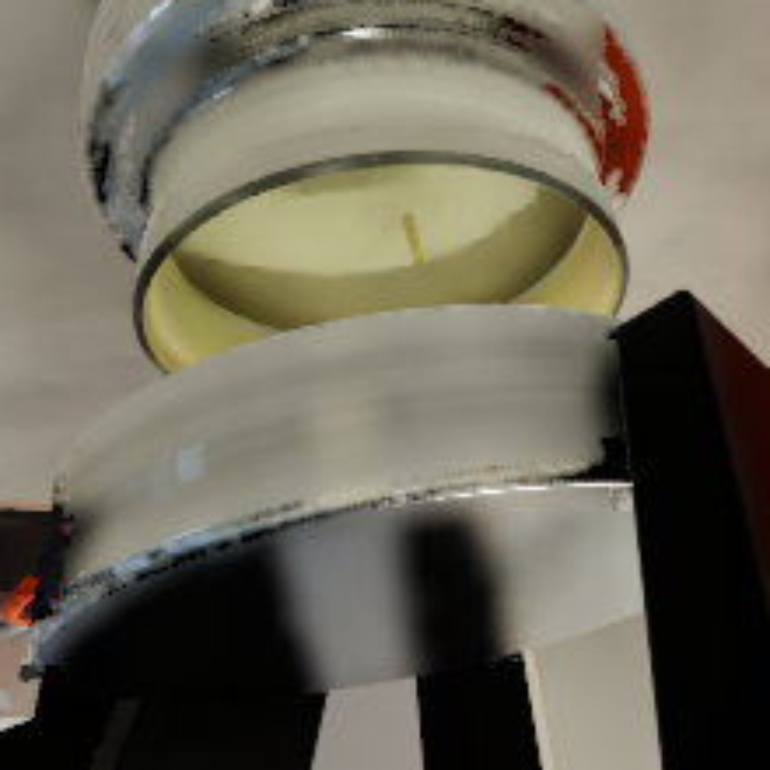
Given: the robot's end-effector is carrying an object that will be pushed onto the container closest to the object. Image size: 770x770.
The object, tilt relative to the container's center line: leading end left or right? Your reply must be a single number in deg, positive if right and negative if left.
-2
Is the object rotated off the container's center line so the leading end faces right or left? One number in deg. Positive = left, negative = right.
2
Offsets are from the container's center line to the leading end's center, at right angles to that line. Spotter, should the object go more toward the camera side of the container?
No
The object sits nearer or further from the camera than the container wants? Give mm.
Nearer, 2.4 mm.
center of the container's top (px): [393, 325]
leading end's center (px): [403, 474]
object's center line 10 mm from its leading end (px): [416, 581]
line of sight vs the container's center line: 59°
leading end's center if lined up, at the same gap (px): [407, 482]
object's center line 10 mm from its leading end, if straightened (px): [413, 582]
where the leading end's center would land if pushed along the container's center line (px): [389, 315]
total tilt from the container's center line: 2°
